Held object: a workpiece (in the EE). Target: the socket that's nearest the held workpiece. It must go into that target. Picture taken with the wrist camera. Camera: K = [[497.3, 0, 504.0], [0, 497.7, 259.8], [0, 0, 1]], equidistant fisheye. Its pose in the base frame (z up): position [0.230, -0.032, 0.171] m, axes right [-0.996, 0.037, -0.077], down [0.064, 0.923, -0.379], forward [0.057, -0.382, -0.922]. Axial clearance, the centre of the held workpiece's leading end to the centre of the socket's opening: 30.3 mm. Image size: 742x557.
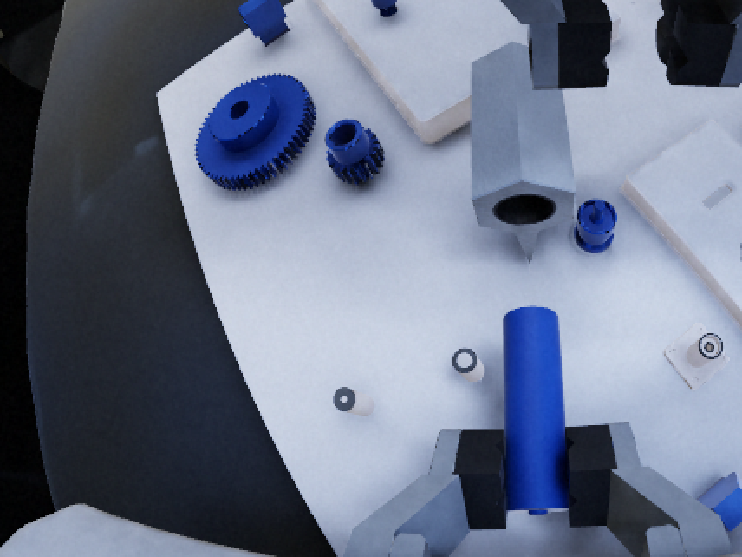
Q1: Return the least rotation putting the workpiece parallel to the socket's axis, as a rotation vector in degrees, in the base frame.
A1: [-10, 0, 1]
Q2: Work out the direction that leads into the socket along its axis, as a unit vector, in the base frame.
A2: [0.00, -1.00, 0.00]
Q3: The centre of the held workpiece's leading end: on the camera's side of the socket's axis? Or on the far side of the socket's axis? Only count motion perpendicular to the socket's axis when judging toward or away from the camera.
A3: Far side
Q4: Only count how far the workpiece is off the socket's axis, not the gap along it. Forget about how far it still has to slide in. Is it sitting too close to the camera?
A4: No
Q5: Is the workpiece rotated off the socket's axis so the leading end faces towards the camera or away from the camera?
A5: Away
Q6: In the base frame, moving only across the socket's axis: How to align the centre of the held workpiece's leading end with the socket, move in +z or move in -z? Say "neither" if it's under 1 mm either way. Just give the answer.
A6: +z
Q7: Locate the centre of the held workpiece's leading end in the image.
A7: [530, 316]
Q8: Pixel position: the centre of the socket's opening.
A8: [524, 210]
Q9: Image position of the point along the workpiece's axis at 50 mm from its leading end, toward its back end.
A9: [537, 512]
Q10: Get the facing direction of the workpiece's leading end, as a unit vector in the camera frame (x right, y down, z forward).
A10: [-0.01, -0.85, 0.53]
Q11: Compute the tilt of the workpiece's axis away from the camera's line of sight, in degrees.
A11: 64°
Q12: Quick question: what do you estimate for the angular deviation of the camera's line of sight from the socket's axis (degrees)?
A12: 62°
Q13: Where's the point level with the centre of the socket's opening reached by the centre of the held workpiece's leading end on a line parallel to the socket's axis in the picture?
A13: [524, 213]
